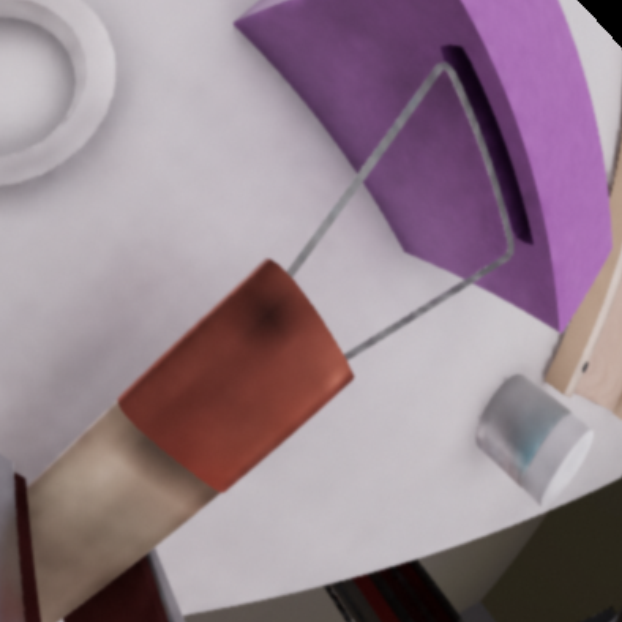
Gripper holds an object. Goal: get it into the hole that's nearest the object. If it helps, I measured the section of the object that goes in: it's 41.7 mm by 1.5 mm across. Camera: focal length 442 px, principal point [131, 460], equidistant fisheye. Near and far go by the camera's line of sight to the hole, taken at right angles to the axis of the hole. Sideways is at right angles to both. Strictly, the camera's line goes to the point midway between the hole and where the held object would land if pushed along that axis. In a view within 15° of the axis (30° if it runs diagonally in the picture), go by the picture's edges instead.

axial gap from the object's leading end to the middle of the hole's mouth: 2.8 mm
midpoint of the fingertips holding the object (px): [43, 542]
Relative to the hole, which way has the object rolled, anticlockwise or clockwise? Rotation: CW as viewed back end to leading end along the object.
anticlockwise
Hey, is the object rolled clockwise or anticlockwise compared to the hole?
anticlockwise
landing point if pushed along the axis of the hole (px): [496, 154]
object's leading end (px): [490, 163]
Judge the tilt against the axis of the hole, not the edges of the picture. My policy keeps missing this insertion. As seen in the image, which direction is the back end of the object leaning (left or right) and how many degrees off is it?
Left, 5.8 degrees
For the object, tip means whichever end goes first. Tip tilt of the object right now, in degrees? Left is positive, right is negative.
-5.8°
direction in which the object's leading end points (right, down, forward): [0.70, -0.64, -0.31]
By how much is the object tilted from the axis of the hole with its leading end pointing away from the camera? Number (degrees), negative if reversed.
3.5
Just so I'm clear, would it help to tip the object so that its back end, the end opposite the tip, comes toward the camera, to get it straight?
No
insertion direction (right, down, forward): [0.62, -0.70, -0.35]
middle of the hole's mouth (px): [498, 154]
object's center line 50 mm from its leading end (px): [310, 330]
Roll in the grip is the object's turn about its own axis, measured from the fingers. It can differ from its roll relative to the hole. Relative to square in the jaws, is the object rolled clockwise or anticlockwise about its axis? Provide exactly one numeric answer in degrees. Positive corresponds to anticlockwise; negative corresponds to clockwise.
1.5
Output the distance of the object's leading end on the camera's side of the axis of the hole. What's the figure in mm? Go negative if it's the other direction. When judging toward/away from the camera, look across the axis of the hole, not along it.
-0.3
